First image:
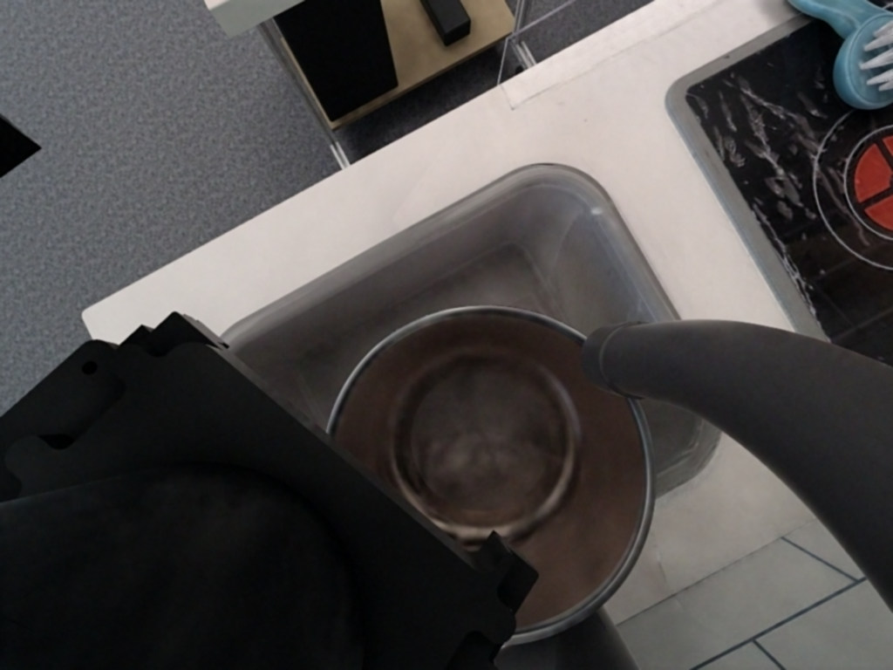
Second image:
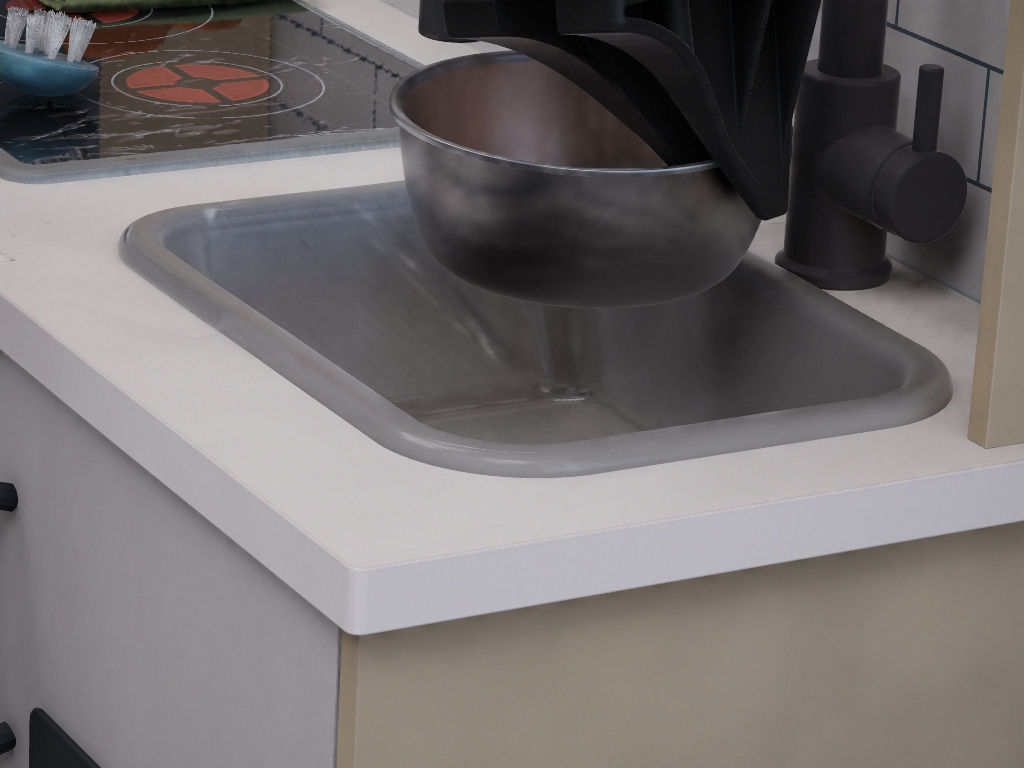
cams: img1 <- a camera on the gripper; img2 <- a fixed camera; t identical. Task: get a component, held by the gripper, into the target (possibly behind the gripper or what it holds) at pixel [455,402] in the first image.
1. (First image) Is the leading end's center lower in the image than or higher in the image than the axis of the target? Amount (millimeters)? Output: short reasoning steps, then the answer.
Leading end at (479, 440), target at (455, 402)
Gap along the axis ≈ 7.6 mm
Pushed straight in, it lands at (478, 436)
Its miss has a component of 33.7 px toward the bottom of the picture
Scale that way ≈ 1.98 px/mm
Offset = 33.7 / 1.98 = 17.0 mm
Answer: Lower, 17.0 mm
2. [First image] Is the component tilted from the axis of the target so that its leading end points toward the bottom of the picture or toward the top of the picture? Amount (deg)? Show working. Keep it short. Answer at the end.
Leading end at (479, 440)
50 mm back along its center line: (484, 472)
If it were straight, that would be at (488, 474)
The difference has a component of 2.0 px toward the top of the picture
At about 2.85 px/mm, that's 2.0 / 2.85 = 0.7 mm
Its back end leans asin(0.7 / 50) = 1° that way, so its leading end points toward the bottom of the picture
Answer: Down, 1°
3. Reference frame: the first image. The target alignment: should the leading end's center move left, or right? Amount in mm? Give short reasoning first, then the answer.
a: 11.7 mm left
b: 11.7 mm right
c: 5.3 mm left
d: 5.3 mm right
Leading end at (479, 440), target at (455, 402)
Gap along the axis ≈ 7.6 mm
Pushed straight in, it lands at (478, 436)
Its miss has a component of 22.9 px right
Scale that way ≈ 1.96 px/mm
Offset = 22.9 / 1.96 = 11.7 mm
Answer: a
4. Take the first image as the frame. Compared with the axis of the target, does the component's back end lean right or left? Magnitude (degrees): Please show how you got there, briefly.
Leading end at (479, 440)
50 mm back along its center line: (484, 472)
If it were straight, that would be at (488, 474)
The difference has a component of 4.0 px left
At about 2.82 px/mm, that's 4.0 / 2.82 = 1.4 mm
Its back end leans asin(1.4 / 50) = 2° that way, so its leading end points right
Answer: Left, 2°
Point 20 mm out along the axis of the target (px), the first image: (455, 408)
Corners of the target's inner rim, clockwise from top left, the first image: (192, 364), (570, 160), (729, 442), (337, 652)
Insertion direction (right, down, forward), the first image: [0.02, 0.04, 1.00]
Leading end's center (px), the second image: (583, 262)
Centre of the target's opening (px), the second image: (526, 296)
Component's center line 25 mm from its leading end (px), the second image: (587, 184)
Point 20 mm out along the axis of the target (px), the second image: (530, 232)
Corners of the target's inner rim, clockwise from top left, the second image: (123, 219), (574, 169), (967, 381), (465, 456)
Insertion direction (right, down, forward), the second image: [-0.05, 0.94, 0.34]
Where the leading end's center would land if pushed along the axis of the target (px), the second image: (581, 286)
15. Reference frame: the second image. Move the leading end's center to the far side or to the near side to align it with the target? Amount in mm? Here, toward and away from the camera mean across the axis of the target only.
Near side, 12.5 mm
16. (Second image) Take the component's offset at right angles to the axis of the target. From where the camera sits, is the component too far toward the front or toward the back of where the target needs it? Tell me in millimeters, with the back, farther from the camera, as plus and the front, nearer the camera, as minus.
+12.5 mm
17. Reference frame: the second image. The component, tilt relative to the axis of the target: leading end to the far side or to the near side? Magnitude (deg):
Far side, 2°
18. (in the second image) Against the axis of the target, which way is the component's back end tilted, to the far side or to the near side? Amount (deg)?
Near side, 2°
